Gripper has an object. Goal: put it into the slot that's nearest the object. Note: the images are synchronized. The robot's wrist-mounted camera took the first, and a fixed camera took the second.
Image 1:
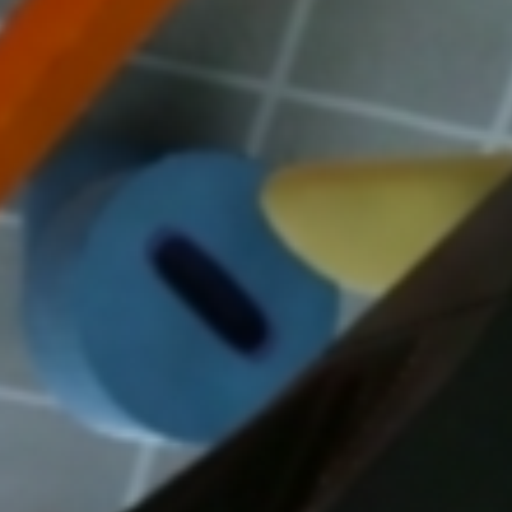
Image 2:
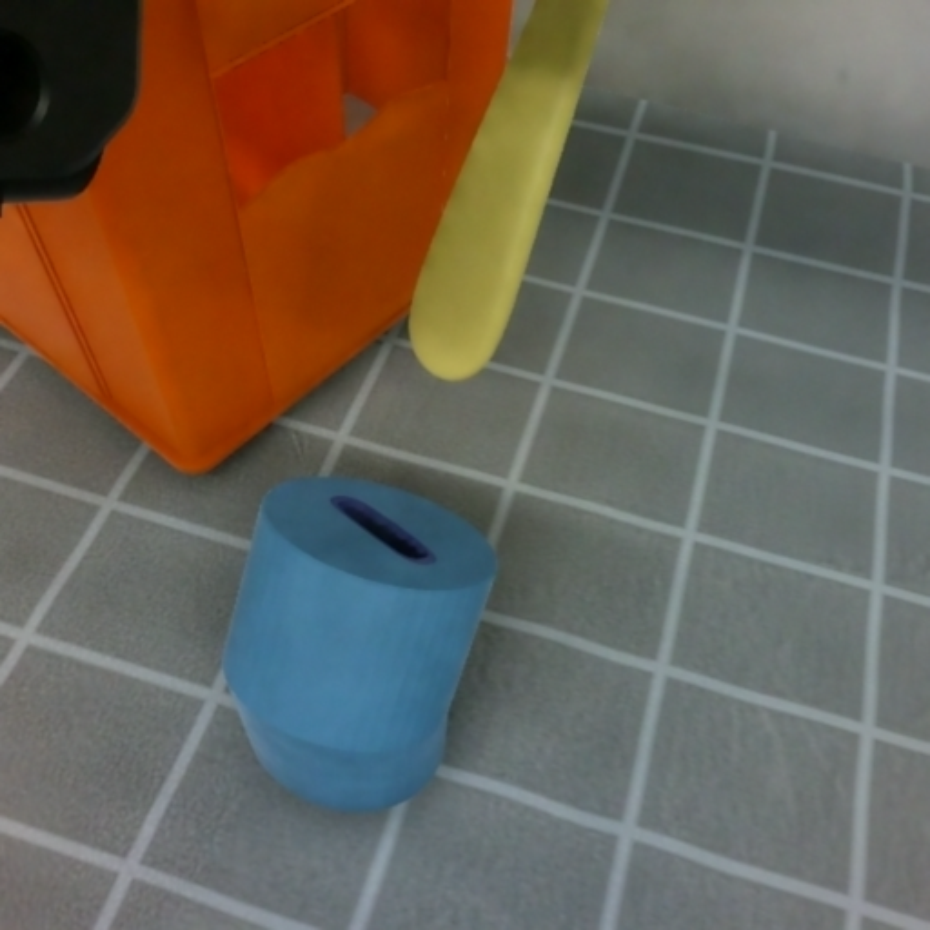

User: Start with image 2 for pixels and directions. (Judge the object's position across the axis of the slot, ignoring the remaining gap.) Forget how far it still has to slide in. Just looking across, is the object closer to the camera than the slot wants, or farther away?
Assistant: farther away
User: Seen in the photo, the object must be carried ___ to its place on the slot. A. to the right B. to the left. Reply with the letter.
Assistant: B
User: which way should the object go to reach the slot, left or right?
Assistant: left
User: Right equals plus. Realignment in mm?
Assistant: -1.2 mm
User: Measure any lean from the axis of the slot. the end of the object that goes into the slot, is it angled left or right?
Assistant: left
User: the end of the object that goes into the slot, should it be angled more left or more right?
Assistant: right
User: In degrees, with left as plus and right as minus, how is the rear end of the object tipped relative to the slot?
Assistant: -3°
